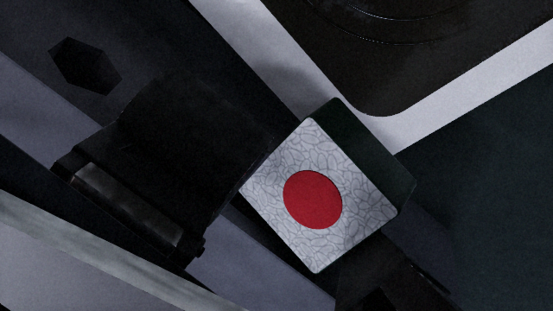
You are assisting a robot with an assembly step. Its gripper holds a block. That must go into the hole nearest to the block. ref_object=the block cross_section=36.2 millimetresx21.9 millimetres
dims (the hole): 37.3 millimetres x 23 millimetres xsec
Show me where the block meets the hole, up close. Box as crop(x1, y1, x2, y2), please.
crop(160, 31, 440, 311)
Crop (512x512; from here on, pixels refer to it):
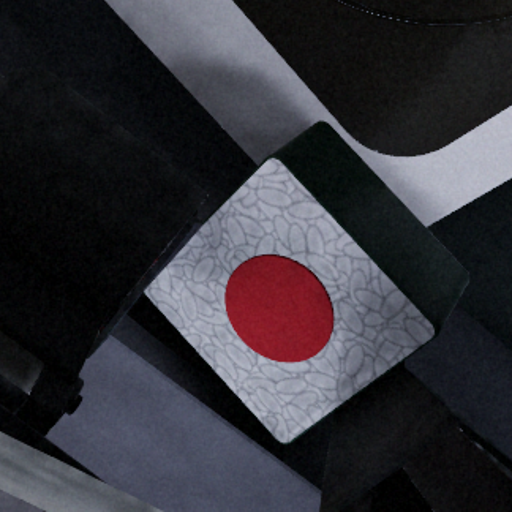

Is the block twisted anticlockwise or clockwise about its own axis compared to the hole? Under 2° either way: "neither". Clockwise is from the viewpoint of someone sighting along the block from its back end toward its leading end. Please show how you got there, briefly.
Across its leading end, its midline runs from [167, 265] to [306, 417]
Matched to the hole, that would run from [154, 283] to [314, 395]
So it's rolled about 20° clockwise
Answer: clockwise

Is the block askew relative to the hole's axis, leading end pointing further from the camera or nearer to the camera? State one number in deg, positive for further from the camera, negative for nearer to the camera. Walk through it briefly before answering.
If it were straight, the block would be seen about 56° from end-on
It's seen about 52° from end-on
Its back end leans 56 - 52 = 4° nearer to the camera, so its leading end points further from the camera
Answer: +4

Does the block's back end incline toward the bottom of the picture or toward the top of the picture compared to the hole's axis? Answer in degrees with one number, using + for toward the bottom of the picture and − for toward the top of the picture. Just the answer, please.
-2

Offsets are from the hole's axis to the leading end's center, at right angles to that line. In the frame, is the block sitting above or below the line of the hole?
Below

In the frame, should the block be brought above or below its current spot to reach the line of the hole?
Above

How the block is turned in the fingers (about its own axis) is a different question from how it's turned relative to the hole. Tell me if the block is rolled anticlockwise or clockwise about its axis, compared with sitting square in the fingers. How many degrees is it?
clockwise, 14°

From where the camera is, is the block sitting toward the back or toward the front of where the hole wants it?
front
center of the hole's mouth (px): [210, 328]
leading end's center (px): [236, 340]
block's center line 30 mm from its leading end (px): [349, 242]
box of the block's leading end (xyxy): [137, 244, 326, 449]
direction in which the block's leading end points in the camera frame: [-0.59, 0.59, 0.56]
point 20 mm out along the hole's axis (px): [284, 267]
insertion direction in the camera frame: [-0.64, 0.57, 0.51]
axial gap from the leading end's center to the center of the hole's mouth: 4.7 mm
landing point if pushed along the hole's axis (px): [219, 354]
